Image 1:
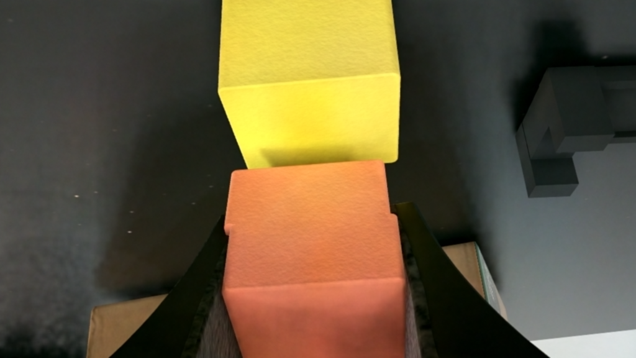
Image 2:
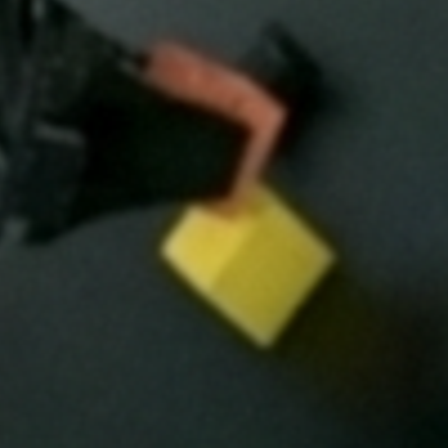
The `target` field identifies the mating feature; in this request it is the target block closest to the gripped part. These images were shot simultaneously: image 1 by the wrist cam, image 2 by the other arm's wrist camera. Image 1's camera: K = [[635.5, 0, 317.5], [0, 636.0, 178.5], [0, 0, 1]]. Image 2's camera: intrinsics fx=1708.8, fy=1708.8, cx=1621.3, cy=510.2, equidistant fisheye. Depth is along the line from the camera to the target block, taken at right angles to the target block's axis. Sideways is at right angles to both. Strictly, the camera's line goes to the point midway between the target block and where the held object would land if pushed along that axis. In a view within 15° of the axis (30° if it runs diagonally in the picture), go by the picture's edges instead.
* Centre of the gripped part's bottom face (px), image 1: [314, 219]
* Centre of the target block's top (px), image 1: [316, 129]
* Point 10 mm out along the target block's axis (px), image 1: [317, 170]
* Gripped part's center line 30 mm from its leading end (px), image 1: [315, 328]
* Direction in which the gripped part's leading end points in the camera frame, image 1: [0.00, -0.68, 0.74]
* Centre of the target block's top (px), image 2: [217, 223]
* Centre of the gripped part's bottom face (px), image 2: [239, 149]
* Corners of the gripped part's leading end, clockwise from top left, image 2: [244, 77], [286, 110], [236, 225], [195, 187]
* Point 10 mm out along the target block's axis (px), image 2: [196, 204]
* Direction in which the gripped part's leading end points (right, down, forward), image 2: [0.18, 0.14, 0.97]
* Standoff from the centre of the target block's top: 12 mm
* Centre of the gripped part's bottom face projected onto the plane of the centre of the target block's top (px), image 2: [262, 172]
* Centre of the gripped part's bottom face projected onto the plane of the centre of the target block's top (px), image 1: [313, 175]
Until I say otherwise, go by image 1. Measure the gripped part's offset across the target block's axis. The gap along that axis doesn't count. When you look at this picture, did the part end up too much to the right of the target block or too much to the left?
left
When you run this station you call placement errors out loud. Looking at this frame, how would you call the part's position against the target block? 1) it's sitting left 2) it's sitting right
1
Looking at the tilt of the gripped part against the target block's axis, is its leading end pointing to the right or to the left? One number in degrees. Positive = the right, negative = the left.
1
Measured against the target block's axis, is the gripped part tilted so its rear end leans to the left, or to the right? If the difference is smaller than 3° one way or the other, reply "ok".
ok
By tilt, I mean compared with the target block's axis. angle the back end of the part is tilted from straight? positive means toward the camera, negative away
+19°
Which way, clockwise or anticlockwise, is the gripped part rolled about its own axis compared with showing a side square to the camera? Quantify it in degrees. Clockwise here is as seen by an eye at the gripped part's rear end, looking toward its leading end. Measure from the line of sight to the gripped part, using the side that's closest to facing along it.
Anticlockwise, 6°
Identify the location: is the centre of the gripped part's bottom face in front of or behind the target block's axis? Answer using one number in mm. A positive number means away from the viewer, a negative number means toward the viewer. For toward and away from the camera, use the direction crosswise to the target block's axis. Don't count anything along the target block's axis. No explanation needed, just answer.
20
